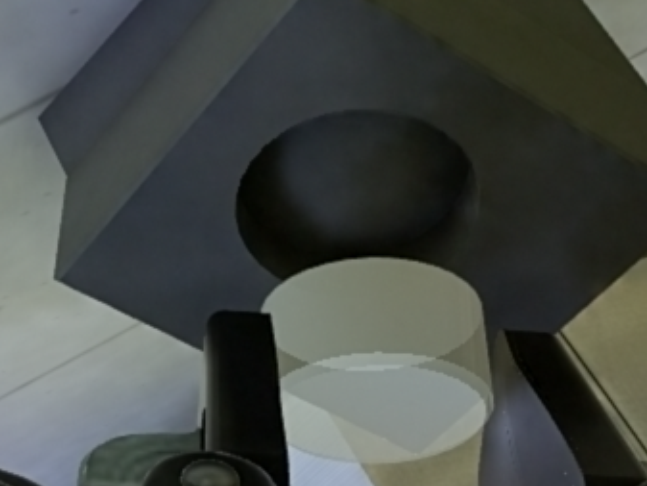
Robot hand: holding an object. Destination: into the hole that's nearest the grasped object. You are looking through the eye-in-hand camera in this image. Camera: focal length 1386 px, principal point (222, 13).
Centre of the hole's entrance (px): (357, 207)
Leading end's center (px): (370, 317)
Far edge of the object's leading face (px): (380, 370)
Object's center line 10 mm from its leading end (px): (375, 393)
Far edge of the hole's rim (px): (369, 296)
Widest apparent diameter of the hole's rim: 245 px
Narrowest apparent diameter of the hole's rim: 186 px
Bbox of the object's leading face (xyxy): [260, 257, 482, 370]
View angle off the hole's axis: 41°
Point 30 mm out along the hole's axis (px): (384, 396)
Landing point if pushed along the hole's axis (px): (364, 273)
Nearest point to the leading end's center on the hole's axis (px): (363, 250)
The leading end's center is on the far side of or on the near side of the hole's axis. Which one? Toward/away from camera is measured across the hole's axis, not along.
Far side
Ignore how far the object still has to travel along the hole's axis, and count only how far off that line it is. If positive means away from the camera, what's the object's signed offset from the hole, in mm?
+11 mm
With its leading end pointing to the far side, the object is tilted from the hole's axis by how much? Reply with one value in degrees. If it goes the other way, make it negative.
-15
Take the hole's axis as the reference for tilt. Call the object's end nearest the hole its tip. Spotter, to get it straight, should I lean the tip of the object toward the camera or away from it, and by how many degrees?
Away from the camera, 15°
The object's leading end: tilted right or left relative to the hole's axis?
Right
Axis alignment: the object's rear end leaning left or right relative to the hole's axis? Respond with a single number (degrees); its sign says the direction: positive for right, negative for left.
-4
